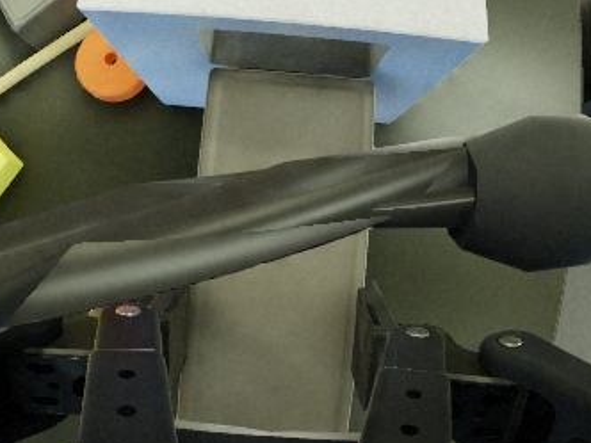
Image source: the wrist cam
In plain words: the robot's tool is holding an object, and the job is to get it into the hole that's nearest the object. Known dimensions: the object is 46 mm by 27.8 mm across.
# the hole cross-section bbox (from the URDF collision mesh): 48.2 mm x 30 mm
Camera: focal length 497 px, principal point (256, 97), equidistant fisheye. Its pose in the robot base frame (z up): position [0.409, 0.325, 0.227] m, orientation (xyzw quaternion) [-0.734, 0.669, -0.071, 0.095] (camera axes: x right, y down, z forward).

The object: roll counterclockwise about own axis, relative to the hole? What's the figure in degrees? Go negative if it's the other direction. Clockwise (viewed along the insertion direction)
-1

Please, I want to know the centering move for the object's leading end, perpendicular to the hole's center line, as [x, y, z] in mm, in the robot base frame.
[0.0, 0.6, 15.0]

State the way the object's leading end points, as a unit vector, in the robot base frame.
[1.00, 0.01, -0.01]

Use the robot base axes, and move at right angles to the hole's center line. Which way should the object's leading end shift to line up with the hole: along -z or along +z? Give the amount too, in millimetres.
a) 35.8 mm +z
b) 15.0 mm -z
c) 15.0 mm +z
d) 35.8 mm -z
c

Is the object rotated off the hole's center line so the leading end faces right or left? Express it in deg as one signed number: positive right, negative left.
-1

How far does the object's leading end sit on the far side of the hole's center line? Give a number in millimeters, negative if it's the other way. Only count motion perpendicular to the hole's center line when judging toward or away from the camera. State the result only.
+15.0

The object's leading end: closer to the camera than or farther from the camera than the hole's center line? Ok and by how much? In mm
15.0 mm farther

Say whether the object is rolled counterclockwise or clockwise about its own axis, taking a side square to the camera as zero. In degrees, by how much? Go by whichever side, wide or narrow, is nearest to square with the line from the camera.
3° clockwise

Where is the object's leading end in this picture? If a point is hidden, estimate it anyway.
(290, 85)

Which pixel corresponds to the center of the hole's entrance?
(291, 55)

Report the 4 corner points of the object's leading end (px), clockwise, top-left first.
(210, 64), (375, 78), (356, 102), (217, 90)

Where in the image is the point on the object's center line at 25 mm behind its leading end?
(283, 168)

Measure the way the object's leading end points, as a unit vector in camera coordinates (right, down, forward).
[0.09, -0.97, 0.24]

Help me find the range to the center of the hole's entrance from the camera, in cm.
13.5 cm

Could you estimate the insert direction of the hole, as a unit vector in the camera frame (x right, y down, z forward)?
[0.10, -0.97, 0.23]

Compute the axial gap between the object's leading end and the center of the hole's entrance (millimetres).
4.4

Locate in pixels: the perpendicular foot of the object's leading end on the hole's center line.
(290, 70)

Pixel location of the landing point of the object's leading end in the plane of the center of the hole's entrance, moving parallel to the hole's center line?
(291, 71)
